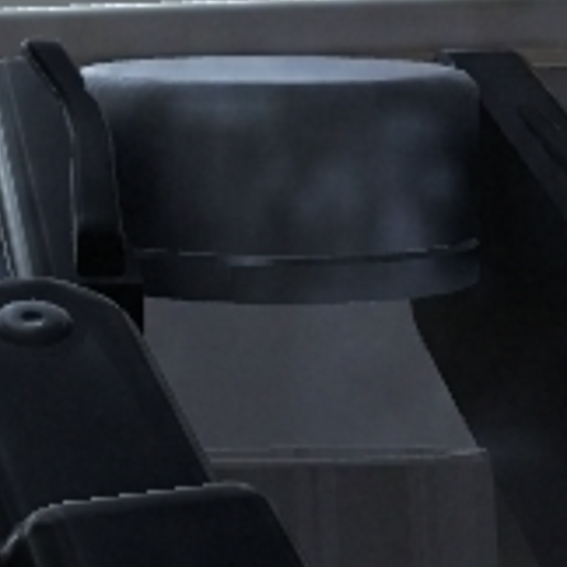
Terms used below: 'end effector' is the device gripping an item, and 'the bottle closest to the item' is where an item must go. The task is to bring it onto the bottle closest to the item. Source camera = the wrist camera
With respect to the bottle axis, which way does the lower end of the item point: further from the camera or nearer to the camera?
further
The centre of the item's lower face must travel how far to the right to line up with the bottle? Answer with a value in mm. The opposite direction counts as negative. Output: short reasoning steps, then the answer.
Lower end at (268, 271), bottle at (313, 452)
Gap along the axis ≈ 12.1 mm
Pushed straight on, it lands at (276, 450)
Its miss has a component of 36.6 px to the left
Scale that way ≈ 14.99 px/mm
Offset = 36.6 / 14.99 = 2.4 mm
Answer: 2.4
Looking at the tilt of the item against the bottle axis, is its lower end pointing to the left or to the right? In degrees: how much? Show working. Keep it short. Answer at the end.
Lower end at (268, 271)
10 mm back along its center line: (268, 127)
If it were straight, that would be at (262, 127)
The difference has a component of 6.0 px to the right
At about 14.55 px/mm, that's 6.0 / 14.55 = 0.4 mm
Its tail end leans asin(0.4 / 10) = 2° that way, so its lower end points to the left
Answer: left, 2 degrees
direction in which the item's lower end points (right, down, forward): [0.01, 1.00, 0.03]
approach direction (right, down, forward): [0.02, 0.99, -0.15]
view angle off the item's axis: 81 degrees
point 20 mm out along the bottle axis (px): (299, 152)
